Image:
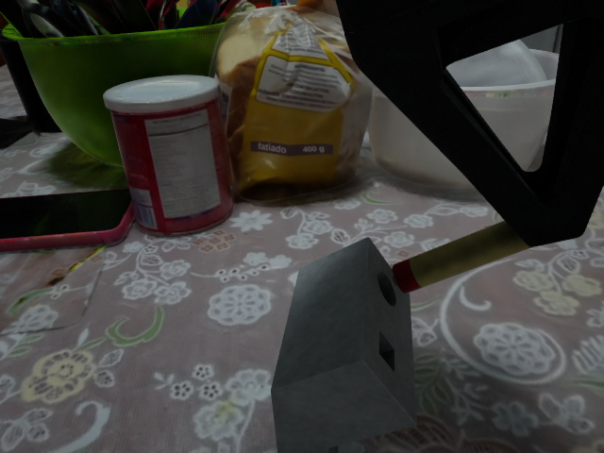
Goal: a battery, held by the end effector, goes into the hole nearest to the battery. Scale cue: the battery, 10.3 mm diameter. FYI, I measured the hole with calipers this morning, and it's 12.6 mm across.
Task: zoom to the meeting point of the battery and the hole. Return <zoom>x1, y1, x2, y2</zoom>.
<zoom>340, 190, 540, 390</zoom>
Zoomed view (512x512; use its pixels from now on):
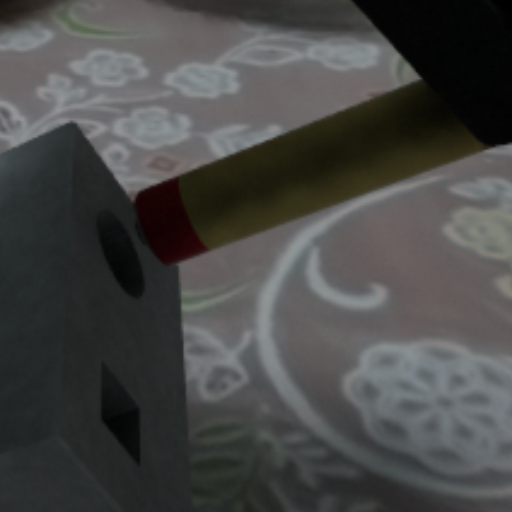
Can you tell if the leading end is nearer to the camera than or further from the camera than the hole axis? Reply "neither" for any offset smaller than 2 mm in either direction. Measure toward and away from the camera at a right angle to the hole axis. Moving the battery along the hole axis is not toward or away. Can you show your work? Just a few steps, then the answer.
Leading end at [141, 233], hole at [120, 253]
Gap along the axis ≈ 4.7 mm
Pushed straight in, it lands at [109, 246]
Its miss has a component of 7.7 px nearer to the camera
Scale that way ≈ 2.49 px/mm
Offset = 7.7 / 2.49 = 3.1 mm
Final answer: Nearer
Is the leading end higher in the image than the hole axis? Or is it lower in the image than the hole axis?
Higher
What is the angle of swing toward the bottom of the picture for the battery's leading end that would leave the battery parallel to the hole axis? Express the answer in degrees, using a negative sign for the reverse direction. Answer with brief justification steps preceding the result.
Leading end at [141, 233]
30 mm back along its center line: [368, 146]
If it were straight, that would be at [366, 142]
The difference has a component of 4.0 px toward the bottom of the picture
At about 8.55 px/mm, that's 4.0 / 8.55 = 0.5 mm
Its tail end leans asin(0.5 / 30) = 1° that way, so its leading end points toward the top of the picture
Final answer: 1
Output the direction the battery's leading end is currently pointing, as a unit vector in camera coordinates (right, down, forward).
[-0.83, 0.39, 0.40]
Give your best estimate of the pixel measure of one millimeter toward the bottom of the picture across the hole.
7.7
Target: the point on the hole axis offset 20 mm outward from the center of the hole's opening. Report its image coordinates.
[261, 197]
